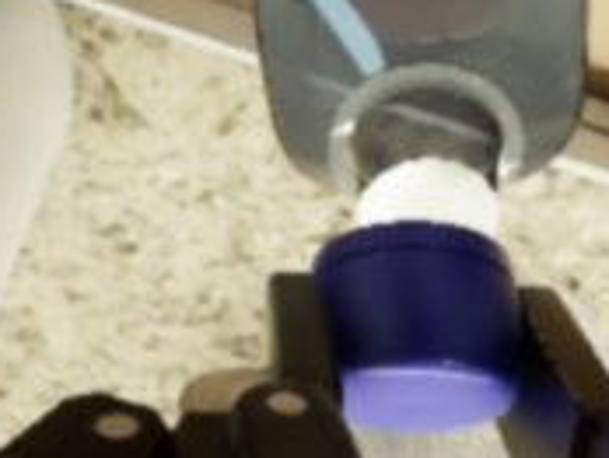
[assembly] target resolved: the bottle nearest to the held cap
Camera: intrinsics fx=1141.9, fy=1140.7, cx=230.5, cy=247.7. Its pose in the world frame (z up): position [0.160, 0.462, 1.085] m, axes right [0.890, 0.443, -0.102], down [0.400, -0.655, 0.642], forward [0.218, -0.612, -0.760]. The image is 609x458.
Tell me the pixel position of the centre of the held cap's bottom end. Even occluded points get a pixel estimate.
[409, 263]
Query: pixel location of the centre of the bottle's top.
[427, 217]
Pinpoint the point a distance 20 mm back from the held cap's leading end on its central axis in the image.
[412, 392]
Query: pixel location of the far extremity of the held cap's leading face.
[412, 303]
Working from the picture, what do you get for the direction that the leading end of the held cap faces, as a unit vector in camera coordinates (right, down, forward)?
[0.05, -0.89, 0.44]
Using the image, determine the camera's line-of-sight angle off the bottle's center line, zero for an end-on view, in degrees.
38.4°
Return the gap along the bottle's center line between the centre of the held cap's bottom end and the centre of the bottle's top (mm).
16.0 mm
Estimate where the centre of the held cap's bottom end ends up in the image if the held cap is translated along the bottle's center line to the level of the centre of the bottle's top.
[408, 198]
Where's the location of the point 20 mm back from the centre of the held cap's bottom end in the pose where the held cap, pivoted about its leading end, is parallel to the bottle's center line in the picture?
[412, 360]
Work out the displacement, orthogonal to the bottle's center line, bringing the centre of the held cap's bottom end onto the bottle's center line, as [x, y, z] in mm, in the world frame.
[4.7, -1.7, 0.0]
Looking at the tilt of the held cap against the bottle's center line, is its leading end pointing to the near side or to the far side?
near side
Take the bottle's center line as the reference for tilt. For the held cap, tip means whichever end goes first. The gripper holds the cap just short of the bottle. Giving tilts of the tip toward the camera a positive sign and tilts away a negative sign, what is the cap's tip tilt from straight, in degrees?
+23.5°
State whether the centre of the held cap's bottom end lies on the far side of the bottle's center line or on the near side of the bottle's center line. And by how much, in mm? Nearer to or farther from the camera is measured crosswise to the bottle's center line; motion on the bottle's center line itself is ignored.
near side, 4.0 mm
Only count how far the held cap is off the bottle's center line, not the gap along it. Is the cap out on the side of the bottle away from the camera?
No
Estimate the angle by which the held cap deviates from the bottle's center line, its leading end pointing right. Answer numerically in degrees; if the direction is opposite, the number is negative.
0.7
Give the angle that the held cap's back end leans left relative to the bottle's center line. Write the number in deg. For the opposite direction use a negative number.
0.7
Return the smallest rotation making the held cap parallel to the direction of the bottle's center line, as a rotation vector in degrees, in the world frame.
[-20, -13, 0]
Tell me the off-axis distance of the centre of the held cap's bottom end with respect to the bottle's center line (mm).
5.0 mm
